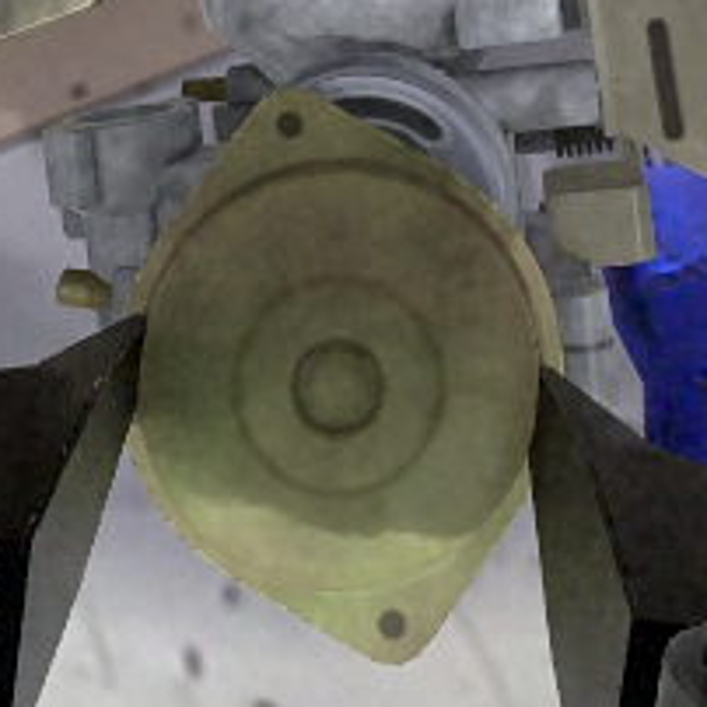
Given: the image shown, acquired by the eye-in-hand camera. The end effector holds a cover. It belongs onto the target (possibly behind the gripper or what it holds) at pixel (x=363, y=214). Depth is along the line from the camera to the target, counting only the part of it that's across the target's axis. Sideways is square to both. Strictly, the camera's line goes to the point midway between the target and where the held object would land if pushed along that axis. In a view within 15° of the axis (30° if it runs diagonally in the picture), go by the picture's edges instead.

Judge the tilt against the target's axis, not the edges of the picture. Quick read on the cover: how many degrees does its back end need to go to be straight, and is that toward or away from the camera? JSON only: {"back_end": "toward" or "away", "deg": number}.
{"back_end": "away", "deg": 9.9}
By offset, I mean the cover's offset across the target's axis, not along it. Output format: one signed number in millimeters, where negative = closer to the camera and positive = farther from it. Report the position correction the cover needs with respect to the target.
-16.3
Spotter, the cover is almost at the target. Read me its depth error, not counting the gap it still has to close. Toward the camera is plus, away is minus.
-16.3 mm
